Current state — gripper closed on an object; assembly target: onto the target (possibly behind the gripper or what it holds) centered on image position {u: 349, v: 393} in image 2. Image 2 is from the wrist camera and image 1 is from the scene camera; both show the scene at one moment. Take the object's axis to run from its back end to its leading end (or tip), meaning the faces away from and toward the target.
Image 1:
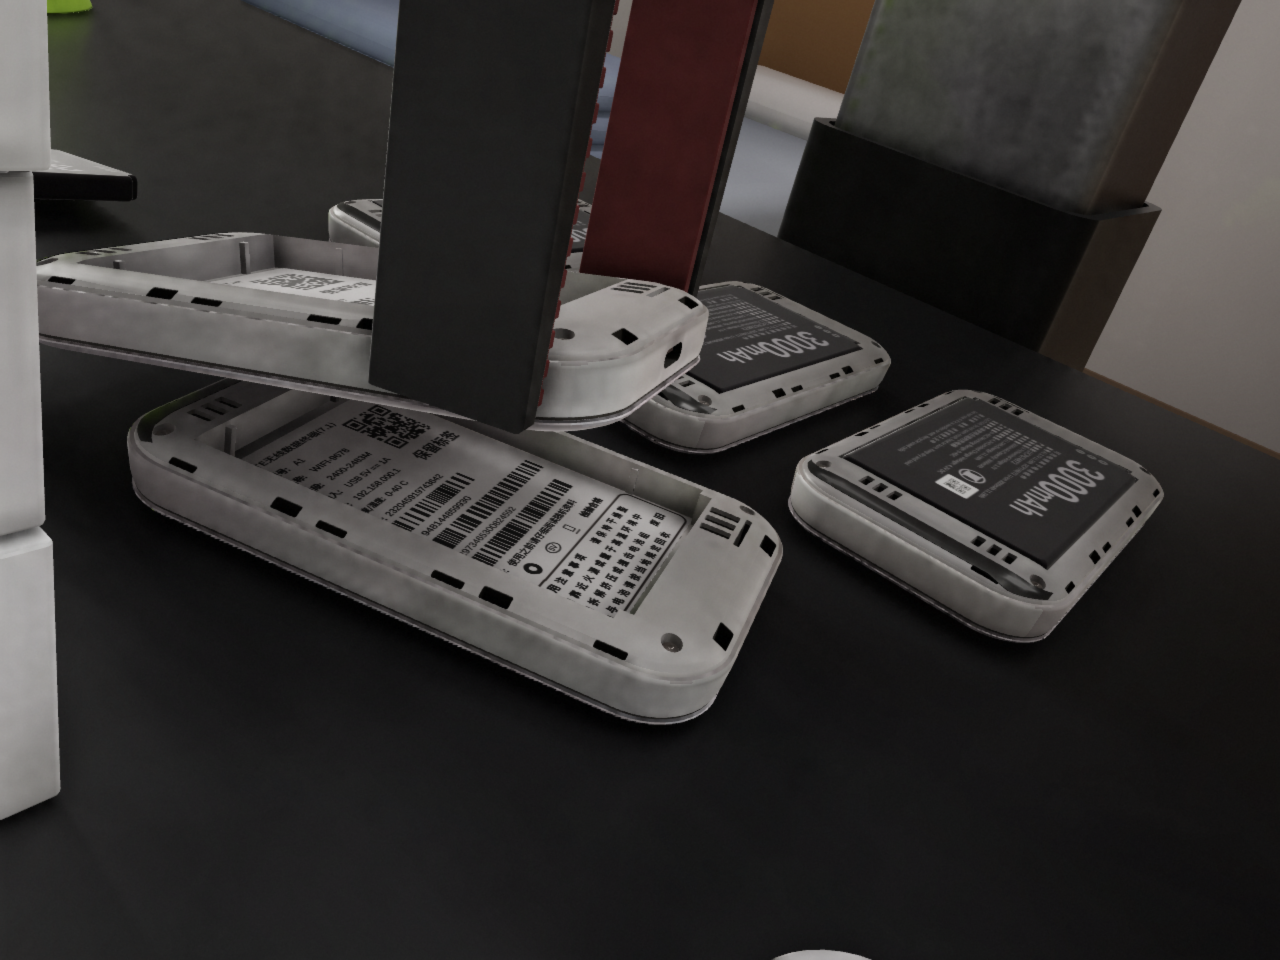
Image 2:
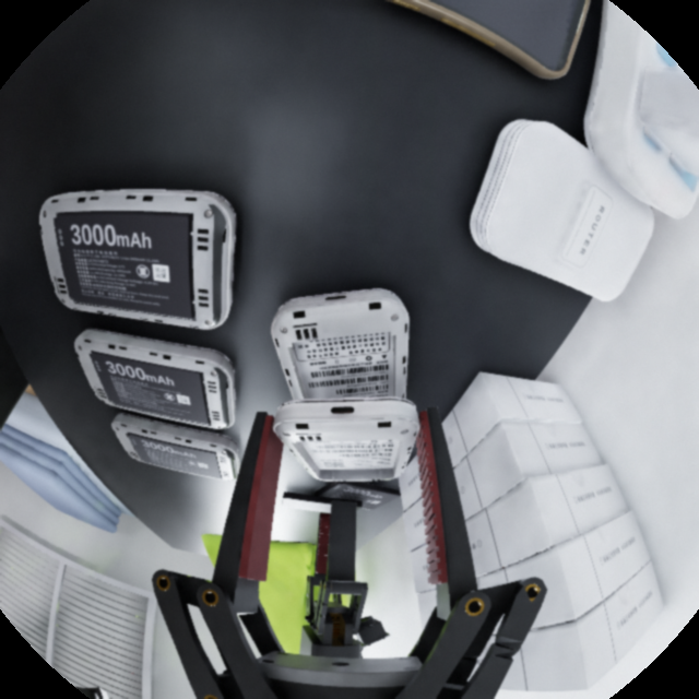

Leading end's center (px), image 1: [376, 354]
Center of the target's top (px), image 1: [477, 470]
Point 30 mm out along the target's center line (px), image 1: [508, 314]
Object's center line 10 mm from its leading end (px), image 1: [375, 297]
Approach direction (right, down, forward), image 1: [-0.24, 0.85, 0.47]
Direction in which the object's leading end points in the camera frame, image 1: [-0.07, 0.94, 0.35]
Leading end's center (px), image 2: [352, 439]
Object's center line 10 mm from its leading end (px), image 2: [352, 456]
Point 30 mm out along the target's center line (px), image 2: [352, 441]
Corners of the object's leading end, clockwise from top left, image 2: [273, 396], [416, 391], [398, 461], [316, 463]
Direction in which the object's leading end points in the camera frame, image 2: [0.00, -0.80, 0.60]
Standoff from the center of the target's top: 13.6 mm
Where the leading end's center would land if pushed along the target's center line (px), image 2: [350, 419]
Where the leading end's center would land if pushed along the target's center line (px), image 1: [367, 422]

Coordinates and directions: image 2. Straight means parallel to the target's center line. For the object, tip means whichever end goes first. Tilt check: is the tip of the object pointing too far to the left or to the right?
right

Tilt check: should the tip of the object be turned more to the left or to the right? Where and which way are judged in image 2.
left

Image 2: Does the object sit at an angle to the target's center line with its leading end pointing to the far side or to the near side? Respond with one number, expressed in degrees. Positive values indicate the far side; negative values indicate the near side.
-13

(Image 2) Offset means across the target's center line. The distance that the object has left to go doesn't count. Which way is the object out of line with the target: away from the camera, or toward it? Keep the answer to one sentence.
It is out of line away from the camera.

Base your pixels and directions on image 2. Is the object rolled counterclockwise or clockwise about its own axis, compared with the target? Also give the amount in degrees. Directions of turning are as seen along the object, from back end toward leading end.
Clockwise, 1 degree

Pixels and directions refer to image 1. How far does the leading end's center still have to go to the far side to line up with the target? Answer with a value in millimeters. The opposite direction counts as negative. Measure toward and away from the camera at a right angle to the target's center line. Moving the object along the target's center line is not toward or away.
-11.3

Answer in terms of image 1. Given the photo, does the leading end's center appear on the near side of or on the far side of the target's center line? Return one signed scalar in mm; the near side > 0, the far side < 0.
-11.3

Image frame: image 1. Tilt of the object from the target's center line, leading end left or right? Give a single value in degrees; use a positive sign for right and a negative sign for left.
9

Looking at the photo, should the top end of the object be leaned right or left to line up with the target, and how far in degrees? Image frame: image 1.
Right, 9°
